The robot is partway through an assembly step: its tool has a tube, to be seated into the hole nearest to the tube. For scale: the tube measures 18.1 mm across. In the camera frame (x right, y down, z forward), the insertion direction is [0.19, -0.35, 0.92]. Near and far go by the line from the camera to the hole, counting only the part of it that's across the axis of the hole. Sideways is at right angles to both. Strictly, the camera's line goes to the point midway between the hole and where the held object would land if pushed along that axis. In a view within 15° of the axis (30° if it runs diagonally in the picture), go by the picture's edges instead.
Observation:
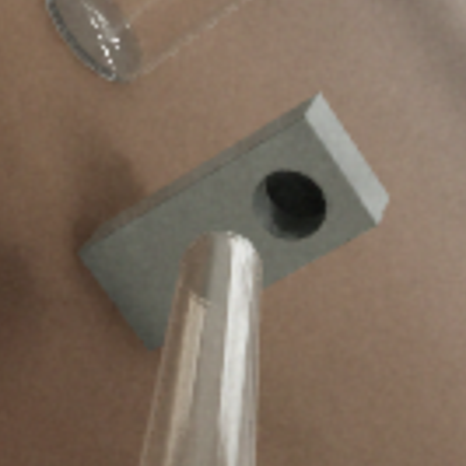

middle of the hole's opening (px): (289, 205)
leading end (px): (220, 269)
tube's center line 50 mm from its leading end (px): (210, 357)
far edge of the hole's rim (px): (272, 235)
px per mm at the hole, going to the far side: 3.6
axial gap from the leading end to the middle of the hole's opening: 53 mm
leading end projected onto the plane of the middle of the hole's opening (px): (269, 186)
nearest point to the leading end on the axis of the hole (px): (242, 291)
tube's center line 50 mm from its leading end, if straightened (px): (156, 376)
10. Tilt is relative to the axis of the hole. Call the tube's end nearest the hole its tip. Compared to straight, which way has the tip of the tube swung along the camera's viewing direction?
Away from the camera
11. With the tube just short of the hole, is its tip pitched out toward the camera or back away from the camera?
Back away from the camera
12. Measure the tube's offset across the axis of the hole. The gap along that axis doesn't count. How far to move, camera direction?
2 mm away from the camera.
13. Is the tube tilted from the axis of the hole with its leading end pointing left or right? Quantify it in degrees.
left, 8°
